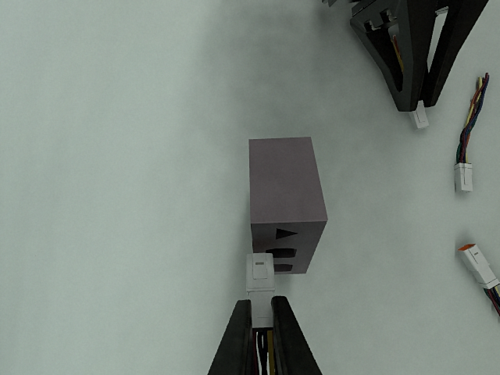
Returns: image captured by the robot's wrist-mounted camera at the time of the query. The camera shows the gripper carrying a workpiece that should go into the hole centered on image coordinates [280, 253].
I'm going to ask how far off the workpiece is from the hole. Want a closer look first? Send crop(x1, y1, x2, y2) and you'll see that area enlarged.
crop(150, 165, 360, 375)
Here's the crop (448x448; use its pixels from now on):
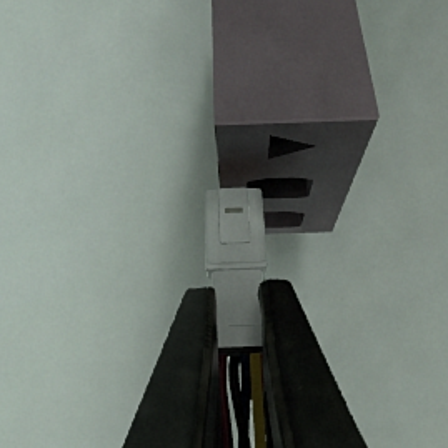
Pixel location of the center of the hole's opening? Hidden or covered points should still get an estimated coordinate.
(279, 188)
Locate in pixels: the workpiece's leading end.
(232, 195)
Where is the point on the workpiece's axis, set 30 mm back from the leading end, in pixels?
(241, 376)
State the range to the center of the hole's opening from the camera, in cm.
12.4 cm
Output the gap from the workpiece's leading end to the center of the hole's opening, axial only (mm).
5 mm
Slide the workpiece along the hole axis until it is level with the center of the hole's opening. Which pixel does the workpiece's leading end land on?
(231, 170)
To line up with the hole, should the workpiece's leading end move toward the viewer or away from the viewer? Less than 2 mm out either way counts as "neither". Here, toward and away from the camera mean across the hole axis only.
Away
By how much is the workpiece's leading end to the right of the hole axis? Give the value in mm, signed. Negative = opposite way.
-9
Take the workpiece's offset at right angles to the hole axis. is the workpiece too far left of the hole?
yes
